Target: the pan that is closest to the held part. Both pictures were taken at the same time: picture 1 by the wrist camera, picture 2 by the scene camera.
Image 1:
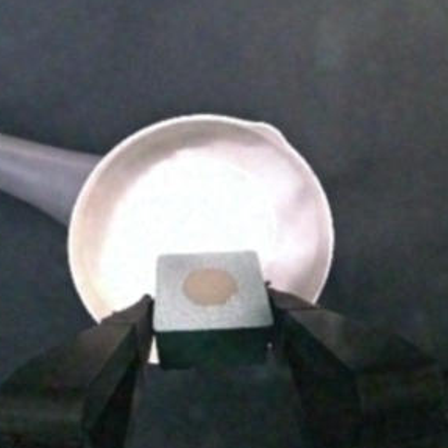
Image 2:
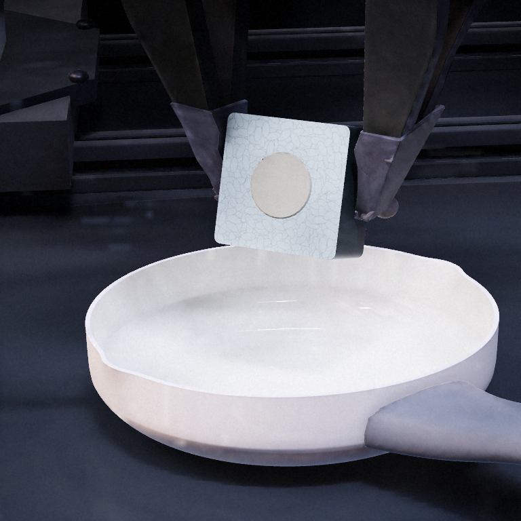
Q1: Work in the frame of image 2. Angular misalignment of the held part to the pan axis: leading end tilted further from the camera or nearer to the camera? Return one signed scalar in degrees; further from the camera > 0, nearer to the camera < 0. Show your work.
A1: If it were straight, the held part would be seen about 70° from end-on
It's seen about 86° from end-on
Its back end leans 86 - 70 = 16° further from the camera, so its leading end points nearer to the camera
Final answer: -16
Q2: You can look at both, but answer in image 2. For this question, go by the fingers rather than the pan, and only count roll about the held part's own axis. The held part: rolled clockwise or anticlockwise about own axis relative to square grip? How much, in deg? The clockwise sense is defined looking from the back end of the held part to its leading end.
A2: Clockwise, 1 deg
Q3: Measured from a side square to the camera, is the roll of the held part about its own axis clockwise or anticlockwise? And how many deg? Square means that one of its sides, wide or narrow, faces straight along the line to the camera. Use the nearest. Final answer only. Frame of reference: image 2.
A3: Clockwise, 23 deg
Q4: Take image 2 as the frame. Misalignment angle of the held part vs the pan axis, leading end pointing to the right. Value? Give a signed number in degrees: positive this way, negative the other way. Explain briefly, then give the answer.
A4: Leading end at [288, 250]
30 mm back along its center line: [300, 144]
If it were straight, that would be at [287, 148]
The difference has a component of 13.8 px to the right
At about 3.61 px/mm, that's 13.8 / 3.61 = 3.8 mm
Its back end leans asin(3.8 / 30) = 7° that way, so its leading end points to the left
Final answer: -7
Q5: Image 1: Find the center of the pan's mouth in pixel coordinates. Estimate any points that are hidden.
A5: [205, 256]
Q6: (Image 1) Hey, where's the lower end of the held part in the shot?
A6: [207, 273]
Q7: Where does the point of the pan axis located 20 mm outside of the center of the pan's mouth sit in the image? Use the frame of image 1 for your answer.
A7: [207, 275]
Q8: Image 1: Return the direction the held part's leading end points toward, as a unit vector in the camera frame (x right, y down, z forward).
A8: [-0.02, -0.64, 0.77]
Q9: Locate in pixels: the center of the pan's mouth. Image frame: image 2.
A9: [288, 311]
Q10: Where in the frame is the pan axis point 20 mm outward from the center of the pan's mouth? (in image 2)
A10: [288, 245]
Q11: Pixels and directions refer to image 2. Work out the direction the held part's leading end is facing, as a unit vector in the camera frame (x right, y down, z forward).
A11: [-0.12, 0.99, 0.08]
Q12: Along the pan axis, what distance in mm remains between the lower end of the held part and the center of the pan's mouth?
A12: 18.4 mm
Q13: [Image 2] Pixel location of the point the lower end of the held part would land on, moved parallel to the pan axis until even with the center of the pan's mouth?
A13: [289, 311]
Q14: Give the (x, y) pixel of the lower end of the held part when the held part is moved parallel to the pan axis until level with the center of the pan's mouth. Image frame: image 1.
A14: [204, 255]
